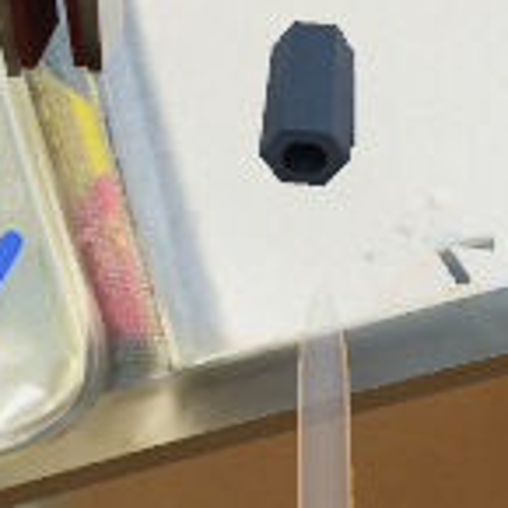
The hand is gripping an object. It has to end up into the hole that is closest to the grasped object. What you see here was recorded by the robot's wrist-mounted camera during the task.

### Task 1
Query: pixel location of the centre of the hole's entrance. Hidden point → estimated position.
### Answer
(304,158)
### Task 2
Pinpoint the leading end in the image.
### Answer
(322,292)
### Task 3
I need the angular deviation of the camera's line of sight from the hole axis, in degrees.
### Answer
45
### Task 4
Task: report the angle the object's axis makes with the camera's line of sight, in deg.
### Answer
52
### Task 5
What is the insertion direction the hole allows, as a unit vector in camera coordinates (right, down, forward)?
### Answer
[0.03, -0.90, 0.44]
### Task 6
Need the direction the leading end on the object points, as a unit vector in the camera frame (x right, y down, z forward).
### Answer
[-0.02, -0.89, 0.45]
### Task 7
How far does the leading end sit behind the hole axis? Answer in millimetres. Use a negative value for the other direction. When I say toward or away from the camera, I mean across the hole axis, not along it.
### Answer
-2.3
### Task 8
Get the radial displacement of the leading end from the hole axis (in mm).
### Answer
5.7
